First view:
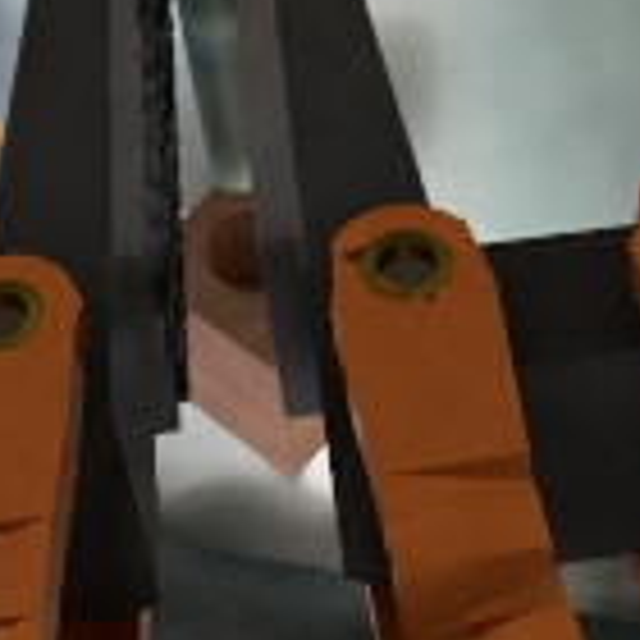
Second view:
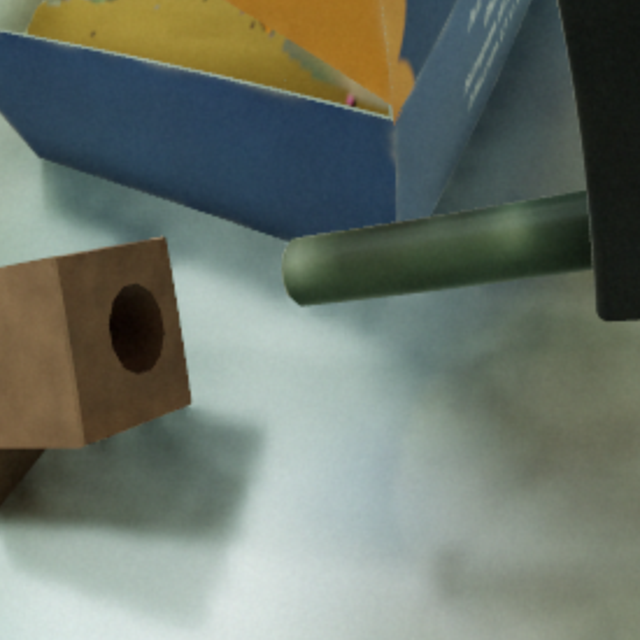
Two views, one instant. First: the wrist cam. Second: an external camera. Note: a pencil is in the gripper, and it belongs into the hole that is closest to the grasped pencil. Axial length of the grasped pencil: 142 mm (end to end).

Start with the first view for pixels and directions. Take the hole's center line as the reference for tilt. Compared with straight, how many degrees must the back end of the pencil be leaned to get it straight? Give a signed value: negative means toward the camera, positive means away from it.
-4°

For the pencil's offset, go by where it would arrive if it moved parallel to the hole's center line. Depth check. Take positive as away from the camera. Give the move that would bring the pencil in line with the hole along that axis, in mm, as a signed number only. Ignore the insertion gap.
+7

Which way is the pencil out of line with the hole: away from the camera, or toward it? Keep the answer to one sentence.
It is out of line toward the camera.

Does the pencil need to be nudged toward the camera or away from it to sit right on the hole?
Away from it
